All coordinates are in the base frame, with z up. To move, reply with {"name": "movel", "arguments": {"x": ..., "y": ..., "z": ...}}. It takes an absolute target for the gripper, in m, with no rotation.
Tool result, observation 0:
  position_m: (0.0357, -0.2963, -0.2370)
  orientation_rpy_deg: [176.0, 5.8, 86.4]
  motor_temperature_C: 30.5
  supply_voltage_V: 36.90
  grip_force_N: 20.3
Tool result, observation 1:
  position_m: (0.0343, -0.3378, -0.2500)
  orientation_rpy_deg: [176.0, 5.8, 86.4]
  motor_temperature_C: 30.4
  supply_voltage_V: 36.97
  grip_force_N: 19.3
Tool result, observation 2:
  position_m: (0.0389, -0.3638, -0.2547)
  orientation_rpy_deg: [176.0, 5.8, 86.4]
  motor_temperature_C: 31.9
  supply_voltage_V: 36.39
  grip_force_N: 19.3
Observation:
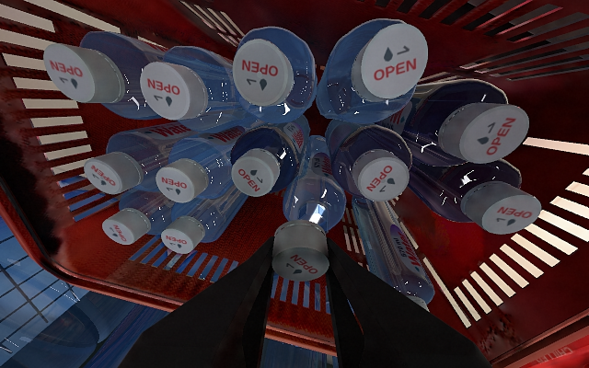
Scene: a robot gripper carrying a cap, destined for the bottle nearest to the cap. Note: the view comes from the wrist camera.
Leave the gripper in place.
{"name": "movel", "arguments": {"x": 0.0389, "y": -0.3638, "z": -0.2547}}

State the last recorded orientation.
[176.0, 5.8, 86.4]

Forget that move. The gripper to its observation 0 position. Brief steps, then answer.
Now at (0.0389, -0.3638, -0.2547)
Move by (-0.0032, 0.0675, 0.0177)
x: 0.0389 - 0.0032 = 0.0357
y: -0.3638 + 0.0675 = -0.2963
z: -0.2547 + 0.0177 = -0.2370
So: {"name": "movel", "arguments": {"x": 0.0357, "y": -0.2963, "z": -0.2370}}

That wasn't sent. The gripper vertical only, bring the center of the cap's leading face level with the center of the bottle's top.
{"name": "movel", "arguments": {"x": 0.0389, "y": -0.3638, "z": -0.2816}}
